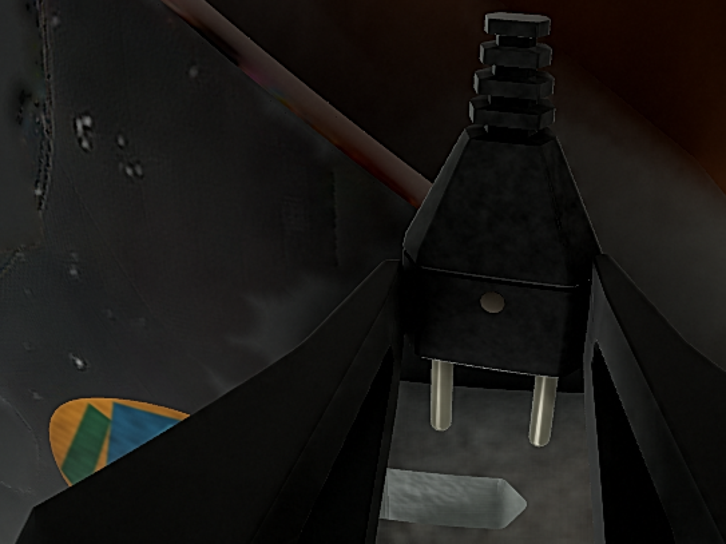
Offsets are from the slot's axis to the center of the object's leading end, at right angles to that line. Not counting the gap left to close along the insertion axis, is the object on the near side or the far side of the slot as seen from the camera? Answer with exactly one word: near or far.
far
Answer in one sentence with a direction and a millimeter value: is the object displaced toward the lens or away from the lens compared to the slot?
It is displaced 2.0 mm away from the lens.
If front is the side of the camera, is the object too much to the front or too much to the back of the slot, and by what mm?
Too much to the back, 2.0 mm.
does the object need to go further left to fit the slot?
yes
